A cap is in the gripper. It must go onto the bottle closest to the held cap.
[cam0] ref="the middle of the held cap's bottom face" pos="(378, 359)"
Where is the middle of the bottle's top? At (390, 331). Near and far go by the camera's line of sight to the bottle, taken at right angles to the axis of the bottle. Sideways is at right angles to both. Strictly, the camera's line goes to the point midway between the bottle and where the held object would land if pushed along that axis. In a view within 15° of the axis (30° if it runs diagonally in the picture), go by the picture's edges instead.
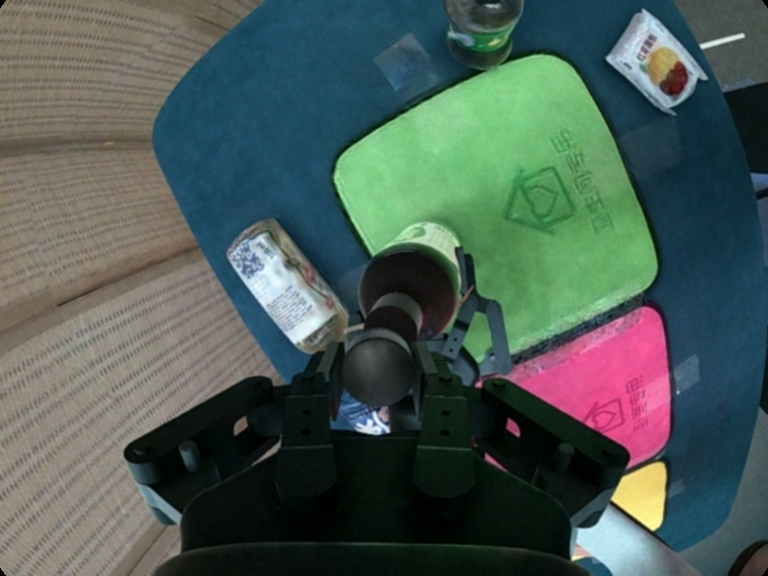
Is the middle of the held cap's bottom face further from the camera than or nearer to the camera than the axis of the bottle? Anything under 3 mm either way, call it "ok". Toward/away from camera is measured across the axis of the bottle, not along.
further
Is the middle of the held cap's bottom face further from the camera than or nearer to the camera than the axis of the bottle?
further
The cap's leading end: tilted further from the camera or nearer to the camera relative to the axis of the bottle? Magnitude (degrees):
further, 20°
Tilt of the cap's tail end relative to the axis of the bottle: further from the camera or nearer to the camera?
nearer
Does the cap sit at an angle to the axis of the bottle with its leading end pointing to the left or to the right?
left
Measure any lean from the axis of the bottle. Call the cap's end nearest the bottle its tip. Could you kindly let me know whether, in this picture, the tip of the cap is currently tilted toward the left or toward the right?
The tip is tilted toward the left.
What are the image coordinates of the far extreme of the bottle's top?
(379, 352)
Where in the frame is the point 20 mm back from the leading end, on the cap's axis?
(377, 372)
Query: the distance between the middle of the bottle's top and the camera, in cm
16.5 cm
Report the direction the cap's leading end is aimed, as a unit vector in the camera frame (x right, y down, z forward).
[-0.02, -0.06, 1.00]
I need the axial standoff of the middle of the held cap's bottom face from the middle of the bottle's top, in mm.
10.5 mm
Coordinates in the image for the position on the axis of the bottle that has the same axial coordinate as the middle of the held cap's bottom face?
(385, 341)
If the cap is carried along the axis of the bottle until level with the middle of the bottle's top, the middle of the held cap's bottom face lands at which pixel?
(383, 349)
